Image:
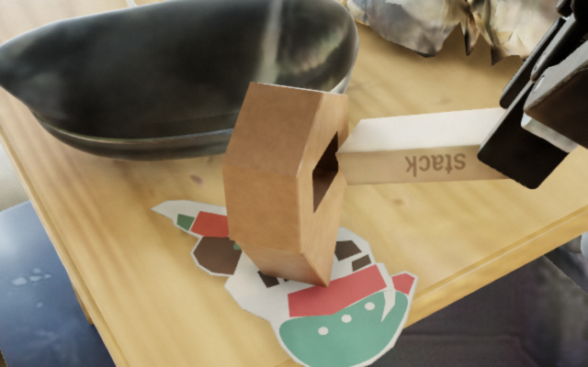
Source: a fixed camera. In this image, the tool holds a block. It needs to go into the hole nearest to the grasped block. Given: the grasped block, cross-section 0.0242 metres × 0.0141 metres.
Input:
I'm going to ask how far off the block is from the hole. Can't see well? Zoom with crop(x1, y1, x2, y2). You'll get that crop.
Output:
crop(270, 40, 510, 280)
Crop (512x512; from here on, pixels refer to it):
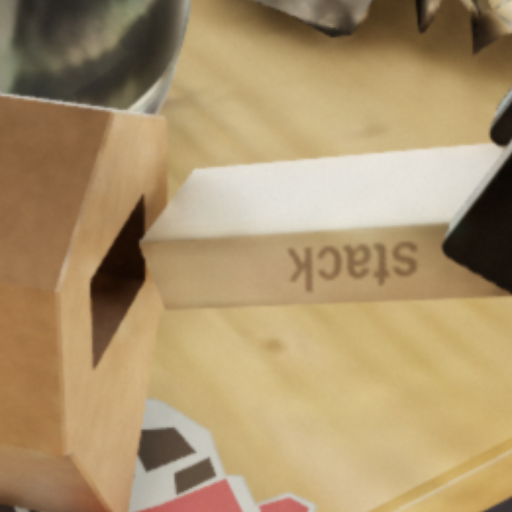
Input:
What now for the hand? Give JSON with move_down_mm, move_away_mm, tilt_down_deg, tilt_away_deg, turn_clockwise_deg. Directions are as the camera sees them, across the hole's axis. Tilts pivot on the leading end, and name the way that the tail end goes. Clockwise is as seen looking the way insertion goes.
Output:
{"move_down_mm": 8.7, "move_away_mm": -12.2, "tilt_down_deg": 11, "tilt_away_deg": 17, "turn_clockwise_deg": 2}
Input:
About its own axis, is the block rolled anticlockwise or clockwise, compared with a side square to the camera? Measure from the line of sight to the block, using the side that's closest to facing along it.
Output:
Anticlockwise
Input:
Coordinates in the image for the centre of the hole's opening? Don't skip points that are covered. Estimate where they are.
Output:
(119, 280)
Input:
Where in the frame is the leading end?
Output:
(179, 238)
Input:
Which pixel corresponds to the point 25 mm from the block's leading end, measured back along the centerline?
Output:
(307, 230)
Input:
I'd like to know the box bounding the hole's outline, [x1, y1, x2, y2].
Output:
[89, 191, 145, 372]
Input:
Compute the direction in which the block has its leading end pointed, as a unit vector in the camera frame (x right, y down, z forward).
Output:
[-0.82, 0.03, 0.57]
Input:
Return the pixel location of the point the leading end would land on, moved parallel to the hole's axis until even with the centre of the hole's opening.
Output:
(146, 233)
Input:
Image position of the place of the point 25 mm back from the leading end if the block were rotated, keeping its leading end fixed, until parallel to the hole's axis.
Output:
(319, 261)
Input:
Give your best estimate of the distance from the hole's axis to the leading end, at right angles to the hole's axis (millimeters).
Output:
15.0
